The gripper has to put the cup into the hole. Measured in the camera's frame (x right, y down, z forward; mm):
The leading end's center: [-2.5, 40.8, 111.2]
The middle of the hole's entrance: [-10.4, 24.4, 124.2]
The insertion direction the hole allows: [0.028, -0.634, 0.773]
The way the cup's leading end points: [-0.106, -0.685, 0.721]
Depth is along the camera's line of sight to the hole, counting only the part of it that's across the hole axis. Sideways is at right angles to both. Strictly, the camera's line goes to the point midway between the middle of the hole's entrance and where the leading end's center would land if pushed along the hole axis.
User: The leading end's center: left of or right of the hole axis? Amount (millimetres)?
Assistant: right, 9 mm
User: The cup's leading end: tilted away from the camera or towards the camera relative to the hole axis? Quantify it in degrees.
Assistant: towards, 4 degrees
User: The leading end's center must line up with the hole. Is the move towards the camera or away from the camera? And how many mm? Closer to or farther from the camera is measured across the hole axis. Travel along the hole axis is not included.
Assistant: towards, 4 mm
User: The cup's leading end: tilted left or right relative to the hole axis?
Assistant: left
